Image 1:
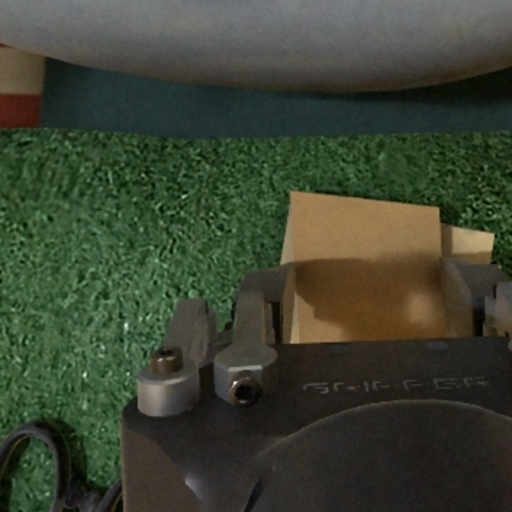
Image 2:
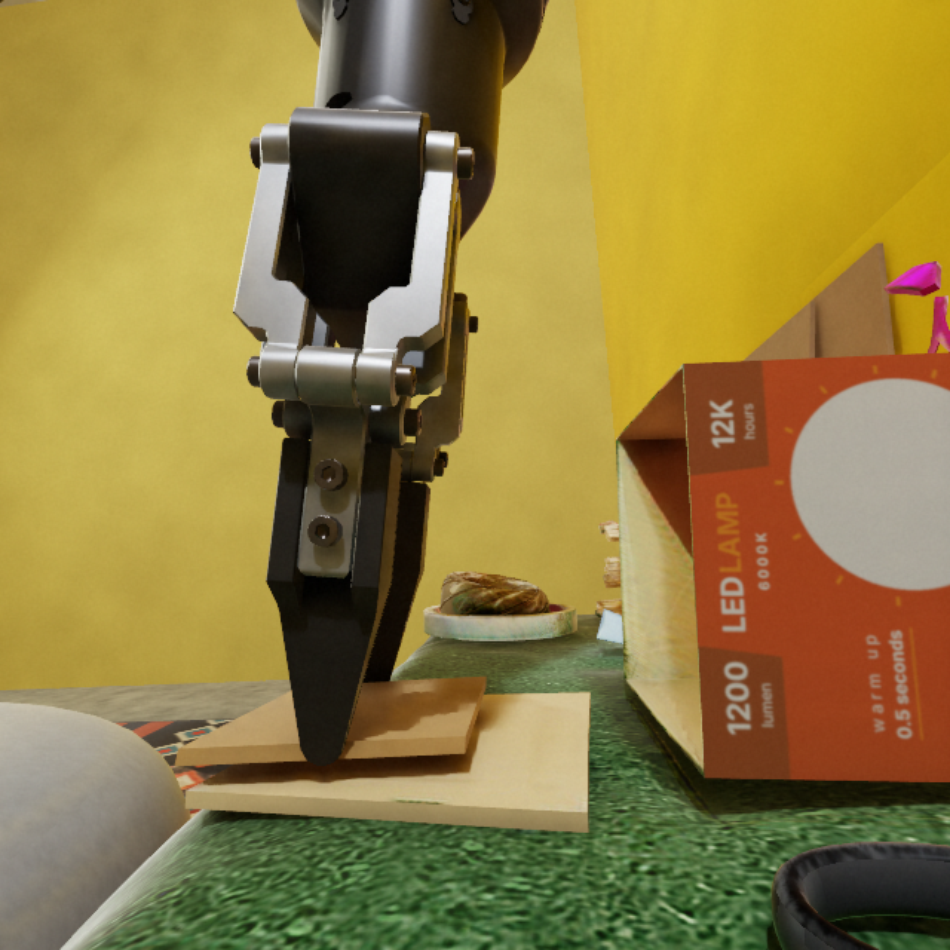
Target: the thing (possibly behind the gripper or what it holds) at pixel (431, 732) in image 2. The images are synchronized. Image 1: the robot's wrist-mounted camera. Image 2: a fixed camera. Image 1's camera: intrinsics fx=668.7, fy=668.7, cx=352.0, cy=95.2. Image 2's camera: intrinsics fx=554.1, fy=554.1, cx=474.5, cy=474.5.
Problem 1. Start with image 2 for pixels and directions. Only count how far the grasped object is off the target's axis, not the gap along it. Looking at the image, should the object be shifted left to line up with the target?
No

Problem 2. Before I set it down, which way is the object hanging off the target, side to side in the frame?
Left
